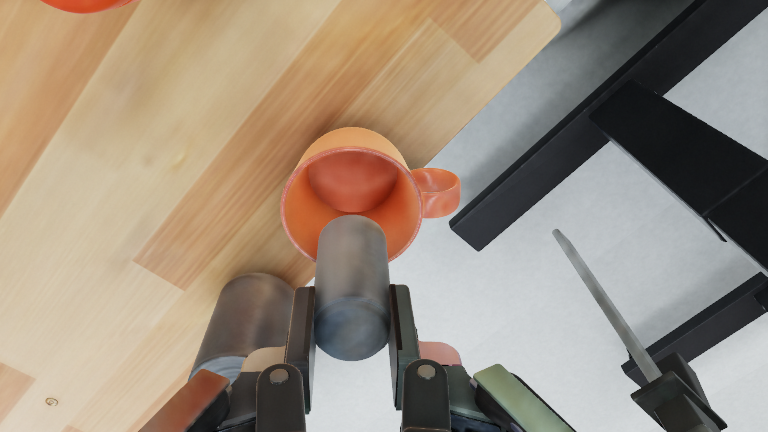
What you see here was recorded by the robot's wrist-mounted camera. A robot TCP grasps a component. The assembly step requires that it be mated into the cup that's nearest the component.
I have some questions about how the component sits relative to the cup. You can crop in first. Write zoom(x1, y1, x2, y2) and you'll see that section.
zoom(160, 80, 510, 430)
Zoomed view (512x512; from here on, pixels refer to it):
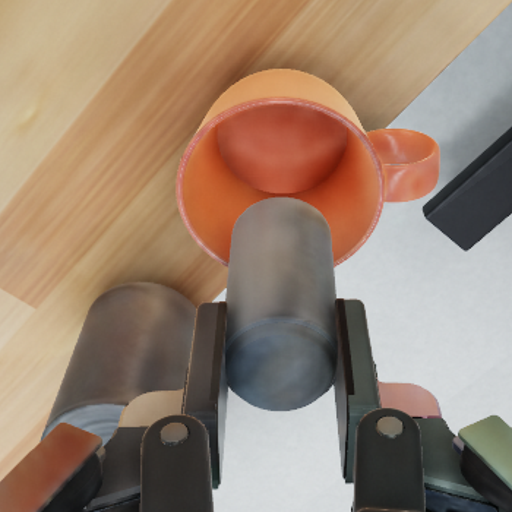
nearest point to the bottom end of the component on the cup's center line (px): (281, 200)
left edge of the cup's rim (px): (182, 193)
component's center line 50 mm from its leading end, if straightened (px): (279, 356)
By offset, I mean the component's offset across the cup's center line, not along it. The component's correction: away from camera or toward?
Toward the camera.
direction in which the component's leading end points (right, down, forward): [-0.05, -0.51, 0.86]
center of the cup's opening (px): (281, 195)
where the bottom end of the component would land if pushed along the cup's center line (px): (281, 233)
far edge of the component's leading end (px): (280, 278)
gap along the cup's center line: 2.9 mm
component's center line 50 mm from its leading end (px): (280, 359)
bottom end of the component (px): (281, 238)
